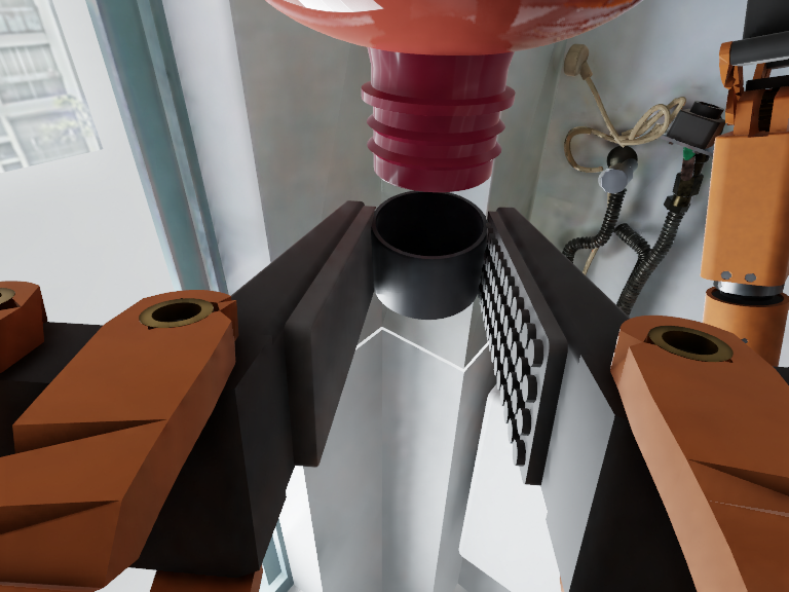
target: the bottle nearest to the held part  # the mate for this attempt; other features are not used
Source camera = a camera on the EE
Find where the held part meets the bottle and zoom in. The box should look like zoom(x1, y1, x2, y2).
zoom(340, 80, 560, 300)
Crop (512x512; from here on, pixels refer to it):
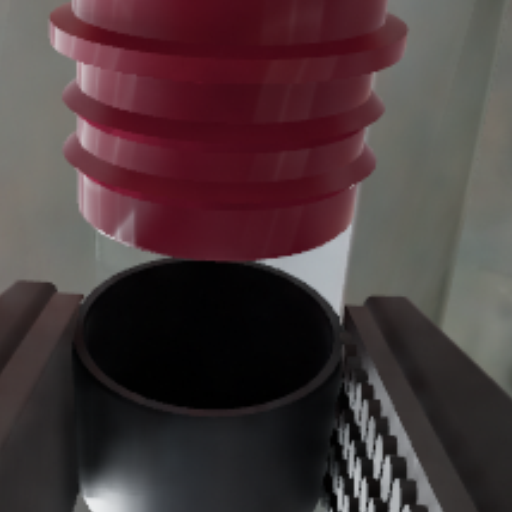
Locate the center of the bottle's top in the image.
[215, 211]
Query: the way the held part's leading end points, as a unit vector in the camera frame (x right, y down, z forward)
[0.00, -0.71, -0.71]
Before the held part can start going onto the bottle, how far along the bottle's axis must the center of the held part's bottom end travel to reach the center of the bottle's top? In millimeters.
14 mm
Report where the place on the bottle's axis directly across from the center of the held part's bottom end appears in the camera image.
[205, 363]
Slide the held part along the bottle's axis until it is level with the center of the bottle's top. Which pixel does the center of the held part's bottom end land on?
[217, 183]
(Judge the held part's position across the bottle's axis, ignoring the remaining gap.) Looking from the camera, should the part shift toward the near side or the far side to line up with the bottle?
Near side
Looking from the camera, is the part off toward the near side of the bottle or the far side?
Far side
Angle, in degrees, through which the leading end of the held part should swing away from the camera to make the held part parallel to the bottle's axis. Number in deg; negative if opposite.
10.3
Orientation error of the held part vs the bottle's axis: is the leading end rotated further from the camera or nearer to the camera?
Nearer
